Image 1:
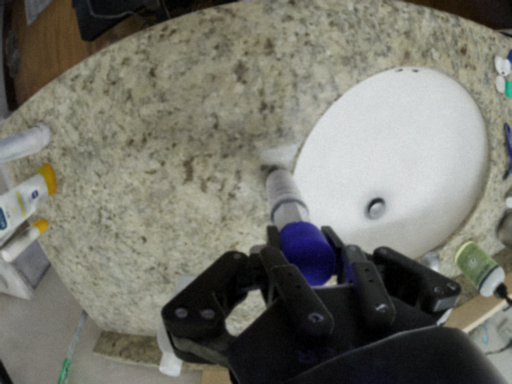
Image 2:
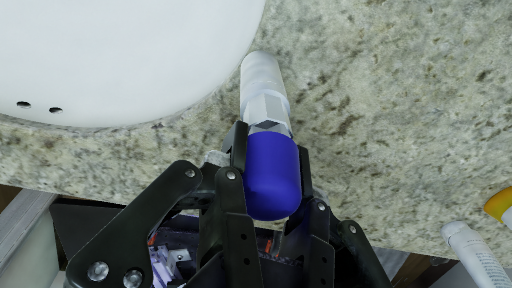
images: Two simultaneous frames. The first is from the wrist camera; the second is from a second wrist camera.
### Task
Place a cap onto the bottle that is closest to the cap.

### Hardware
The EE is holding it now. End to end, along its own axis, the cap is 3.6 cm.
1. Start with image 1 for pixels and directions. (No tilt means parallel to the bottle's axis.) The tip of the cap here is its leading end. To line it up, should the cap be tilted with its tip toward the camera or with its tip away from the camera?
Tilt it 10.6° with its tip toward the camera.
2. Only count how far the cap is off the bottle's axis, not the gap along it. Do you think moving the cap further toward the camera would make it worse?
Yes
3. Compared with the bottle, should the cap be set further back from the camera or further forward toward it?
Further back
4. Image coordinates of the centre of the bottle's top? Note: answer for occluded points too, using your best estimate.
(296, 237)
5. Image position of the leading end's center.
(299, 245)
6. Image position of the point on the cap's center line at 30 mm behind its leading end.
(308, 266)
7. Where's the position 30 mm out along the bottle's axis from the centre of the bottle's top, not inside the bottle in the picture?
(303, 263)
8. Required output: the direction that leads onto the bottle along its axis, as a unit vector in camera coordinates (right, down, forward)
[-0.02, -0.39, 0.92]
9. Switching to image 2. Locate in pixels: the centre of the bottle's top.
(268, 138)
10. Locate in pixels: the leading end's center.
(267, 153)
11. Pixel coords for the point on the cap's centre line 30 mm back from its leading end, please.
(266, 197)
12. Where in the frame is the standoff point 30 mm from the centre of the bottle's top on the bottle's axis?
(272, 171)
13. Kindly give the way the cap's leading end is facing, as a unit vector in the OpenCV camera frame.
[0.04, -0.71, 0.70]
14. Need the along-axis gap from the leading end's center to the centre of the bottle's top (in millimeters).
13 mm
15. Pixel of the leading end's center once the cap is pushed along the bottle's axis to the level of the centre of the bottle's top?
(266, 141)
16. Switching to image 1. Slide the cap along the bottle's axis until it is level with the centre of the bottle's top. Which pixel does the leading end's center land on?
(296, 235)
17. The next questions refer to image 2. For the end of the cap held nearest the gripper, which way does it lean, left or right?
left
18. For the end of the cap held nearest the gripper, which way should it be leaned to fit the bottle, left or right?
right
